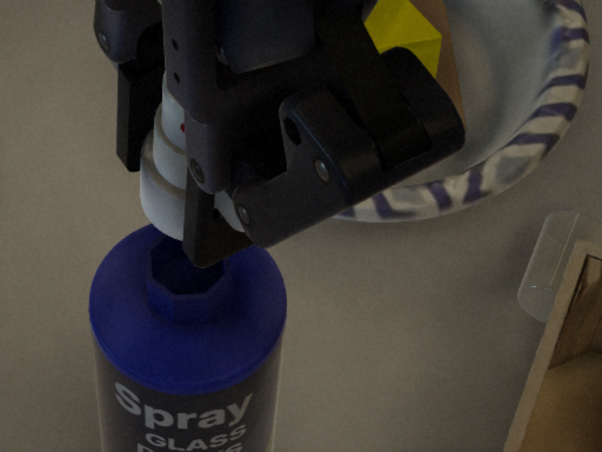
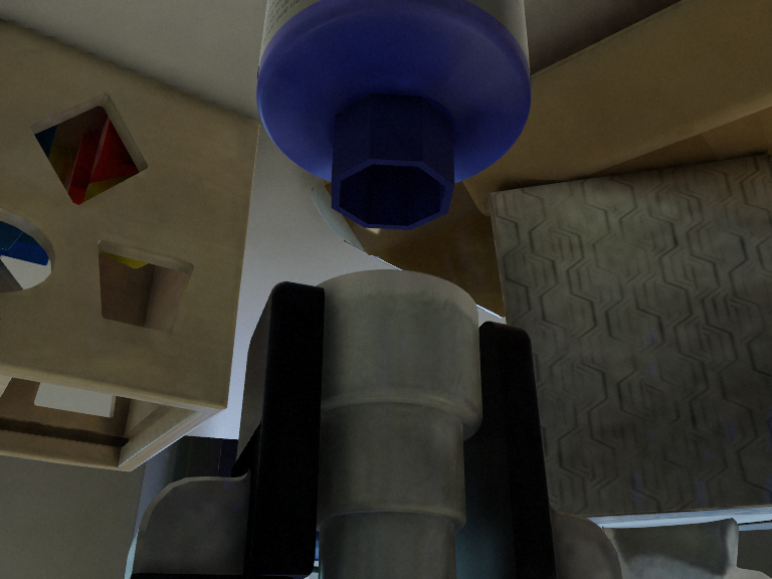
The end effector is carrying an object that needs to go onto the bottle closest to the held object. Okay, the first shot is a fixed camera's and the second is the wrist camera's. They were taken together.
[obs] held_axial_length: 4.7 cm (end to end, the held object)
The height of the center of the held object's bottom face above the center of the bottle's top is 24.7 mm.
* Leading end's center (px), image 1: (198, 195)
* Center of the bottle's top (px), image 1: (187, 261)
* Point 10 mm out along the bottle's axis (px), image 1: (187, 241)
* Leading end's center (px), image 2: (386, 314)
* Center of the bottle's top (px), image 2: (391, 197)
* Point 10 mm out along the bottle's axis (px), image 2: (390, 247)
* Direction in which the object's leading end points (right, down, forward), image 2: [0.01, -0.87, 0.49]
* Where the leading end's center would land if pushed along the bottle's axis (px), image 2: (389, 180)
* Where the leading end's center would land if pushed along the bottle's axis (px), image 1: (199, 247)

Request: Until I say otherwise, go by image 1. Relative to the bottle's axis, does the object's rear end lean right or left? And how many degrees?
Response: Right, 2°

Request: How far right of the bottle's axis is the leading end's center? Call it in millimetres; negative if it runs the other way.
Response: 3

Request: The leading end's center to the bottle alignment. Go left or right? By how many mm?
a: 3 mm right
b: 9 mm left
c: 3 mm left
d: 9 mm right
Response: c

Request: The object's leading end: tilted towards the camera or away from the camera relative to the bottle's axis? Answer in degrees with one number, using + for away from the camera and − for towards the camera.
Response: -2

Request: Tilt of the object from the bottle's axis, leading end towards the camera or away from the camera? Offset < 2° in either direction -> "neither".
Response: neither

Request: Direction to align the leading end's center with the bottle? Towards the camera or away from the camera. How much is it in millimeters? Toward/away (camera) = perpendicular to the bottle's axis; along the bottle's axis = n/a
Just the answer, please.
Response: Towards, 4 mm

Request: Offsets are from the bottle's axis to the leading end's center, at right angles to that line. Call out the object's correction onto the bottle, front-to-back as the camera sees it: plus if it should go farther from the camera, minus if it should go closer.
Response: -4 mm

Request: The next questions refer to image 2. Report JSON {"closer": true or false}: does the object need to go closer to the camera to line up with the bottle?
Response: {"closer": false}

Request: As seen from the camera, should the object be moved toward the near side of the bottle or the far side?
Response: far
